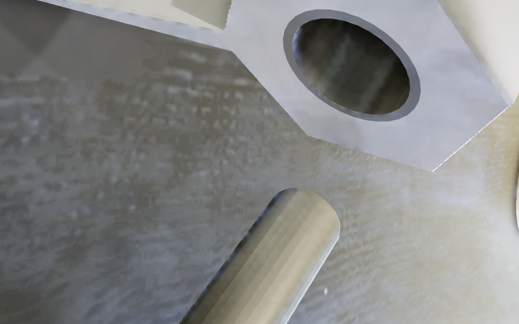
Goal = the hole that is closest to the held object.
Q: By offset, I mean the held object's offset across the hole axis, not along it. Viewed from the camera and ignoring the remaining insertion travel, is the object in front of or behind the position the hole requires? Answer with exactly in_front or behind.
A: behind
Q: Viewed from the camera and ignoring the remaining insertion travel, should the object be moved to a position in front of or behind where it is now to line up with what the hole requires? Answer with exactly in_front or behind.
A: in_front
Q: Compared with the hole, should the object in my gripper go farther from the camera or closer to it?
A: It should go closer to the camera.
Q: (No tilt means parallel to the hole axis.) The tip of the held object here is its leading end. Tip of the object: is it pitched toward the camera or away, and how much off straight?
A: Away, 13°
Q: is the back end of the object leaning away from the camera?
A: no
